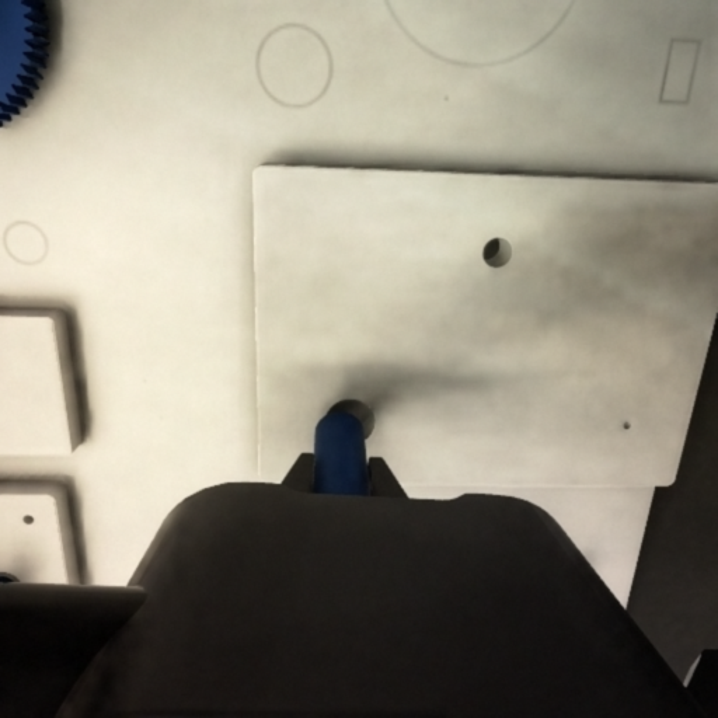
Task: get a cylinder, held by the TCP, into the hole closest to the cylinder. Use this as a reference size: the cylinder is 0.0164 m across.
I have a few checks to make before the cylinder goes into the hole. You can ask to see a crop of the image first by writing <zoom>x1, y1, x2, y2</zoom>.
<zoom>270, 360, 420, 510</zoom>
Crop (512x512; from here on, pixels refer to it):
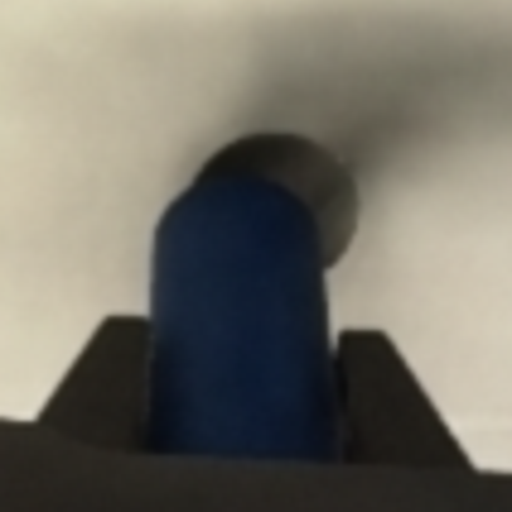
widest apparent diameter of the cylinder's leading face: 170 px
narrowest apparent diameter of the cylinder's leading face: 142 px
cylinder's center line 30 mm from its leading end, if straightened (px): [242, 407]
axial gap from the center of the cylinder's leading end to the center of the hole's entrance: 3.2 mm
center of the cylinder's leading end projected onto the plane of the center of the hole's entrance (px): [236, 230]
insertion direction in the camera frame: [-0.05, -0.33, 0.94]

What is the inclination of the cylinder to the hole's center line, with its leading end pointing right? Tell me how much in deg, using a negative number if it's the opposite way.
0

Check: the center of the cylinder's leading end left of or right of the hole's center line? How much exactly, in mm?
left, 3.7 mm

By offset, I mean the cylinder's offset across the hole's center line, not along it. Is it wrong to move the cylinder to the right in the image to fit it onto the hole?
No

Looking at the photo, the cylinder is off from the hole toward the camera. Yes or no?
No

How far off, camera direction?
1.8 mm too far from the camera.
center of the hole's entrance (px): [273, 211]
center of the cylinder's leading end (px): [237, 245]
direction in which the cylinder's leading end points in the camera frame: [-0.04, -0.43, 0.90]

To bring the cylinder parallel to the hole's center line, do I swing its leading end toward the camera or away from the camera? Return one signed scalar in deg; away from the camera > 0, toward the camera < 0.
+6
